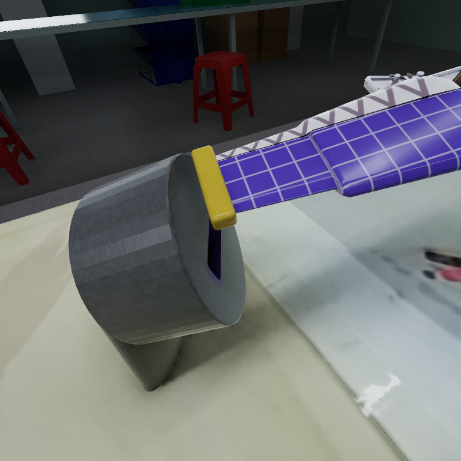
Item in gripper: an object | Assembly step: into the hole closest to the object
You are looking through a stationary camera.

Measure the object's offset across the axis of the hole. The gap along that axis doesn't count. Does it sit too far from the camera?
No.
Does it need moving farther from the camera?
Yes.
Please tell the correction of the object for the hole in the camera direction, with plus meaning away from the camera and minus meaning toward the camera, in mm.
+18.2 mm
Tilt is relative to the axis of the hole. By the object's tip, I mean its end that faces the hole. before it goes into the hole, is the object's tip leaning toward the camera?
yes
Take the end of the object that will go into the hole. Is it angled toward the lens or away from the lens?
Toward the lens
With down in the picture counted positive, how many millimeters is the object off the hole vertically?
-22.3 mm
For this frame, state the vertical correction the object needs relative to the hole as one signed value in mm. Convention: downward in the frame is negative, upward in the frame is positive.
-22.3 mm
